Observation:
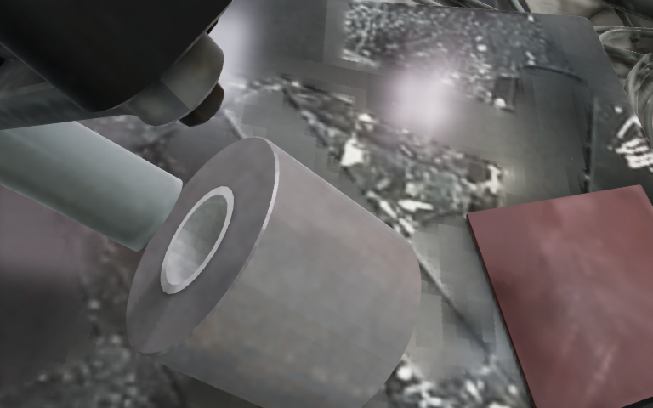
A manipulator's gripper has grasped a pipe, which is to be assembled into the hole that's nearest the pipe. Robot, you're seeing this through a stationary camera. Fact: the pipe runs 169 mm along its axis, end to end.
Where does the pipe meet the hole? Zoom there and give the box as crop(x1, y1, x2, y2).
crop(0, 0, 360, 360)
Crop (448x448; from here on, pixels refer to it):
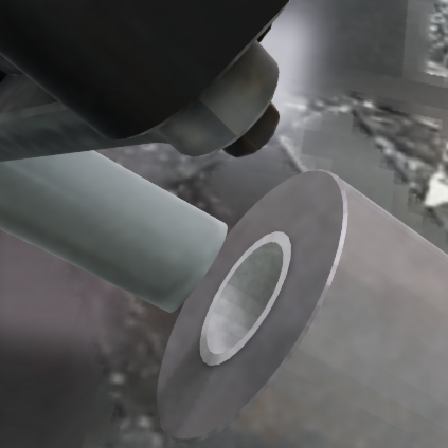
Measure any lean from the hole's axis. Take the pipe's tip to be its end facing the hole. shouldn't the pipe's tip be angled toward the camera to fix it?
no
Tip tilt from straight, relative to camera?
4° toward the camera.
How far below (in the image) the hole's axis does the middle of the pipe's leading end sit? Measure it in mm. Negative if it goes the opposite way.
-0.5
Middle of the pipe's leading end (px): x=200, y=269
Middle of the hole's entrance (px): x=244, y=296
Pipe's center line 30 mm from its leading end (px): x=61, y=197
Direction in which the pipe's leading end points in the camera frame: [0.76, 0.46, 0.45]
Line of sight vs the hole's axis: 68°
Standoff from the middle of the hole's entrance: 11.7 mm
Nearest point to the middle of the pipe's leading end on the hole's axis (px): x=198, y=270
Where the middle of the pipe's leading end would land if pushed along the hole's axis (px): x=246, y=295
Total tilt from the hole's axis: 5°
